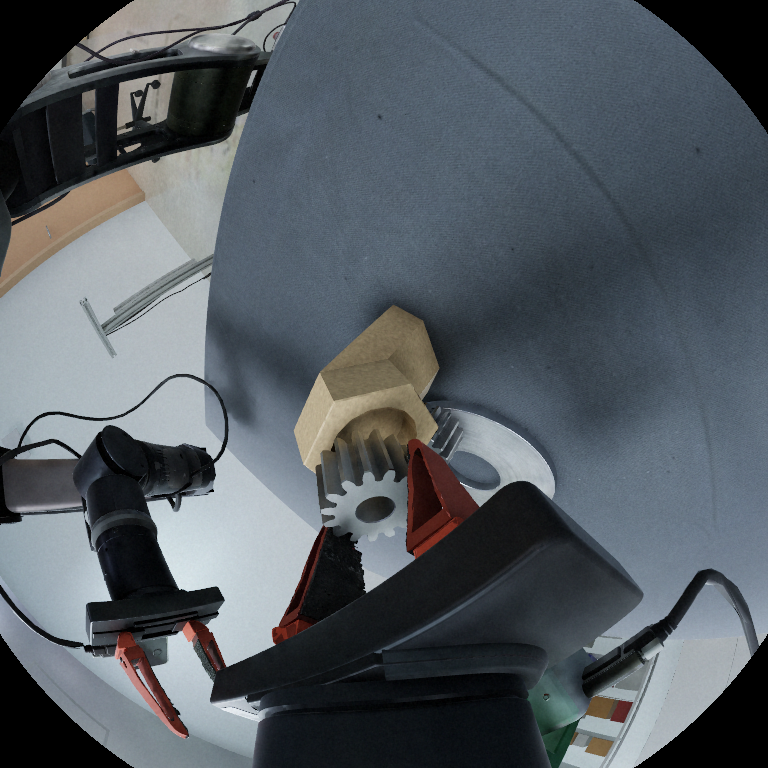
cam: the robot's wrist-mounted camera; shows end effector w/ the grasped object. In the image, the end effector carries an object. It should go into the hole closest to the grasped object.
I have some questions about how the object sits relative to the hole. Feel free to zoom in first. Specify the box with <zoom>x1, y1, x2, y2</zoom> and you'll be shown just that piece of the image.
<zoom>220, 360, 470, 610</zoom>
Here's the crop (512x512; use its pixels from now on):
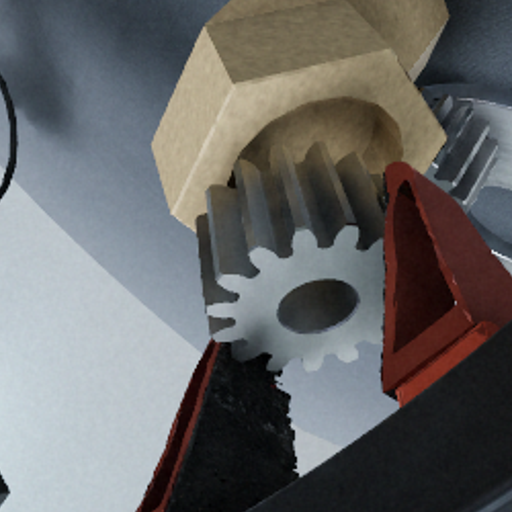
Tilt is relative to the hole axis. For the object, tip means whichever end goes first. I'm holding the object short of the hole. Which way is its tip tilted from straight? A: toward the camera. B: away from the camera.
B
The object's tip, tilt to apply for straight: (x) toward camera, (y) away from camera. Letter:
x
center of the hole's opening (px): (318,176)
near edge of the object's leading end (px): (254,150)
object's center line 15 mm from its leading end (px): (307,269)
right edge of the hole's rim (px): (401,131)
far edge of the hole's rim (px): (345,229)
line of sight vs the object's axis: 42.8 deg
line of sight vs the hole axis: 46.6 deg
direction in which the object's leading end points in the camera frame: [-0.23, -0.44, 0.87]
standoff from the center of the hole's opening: 9 mm
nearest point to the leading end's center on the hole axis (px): (334,203)
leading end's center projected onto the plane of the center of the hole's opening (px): (279,193)
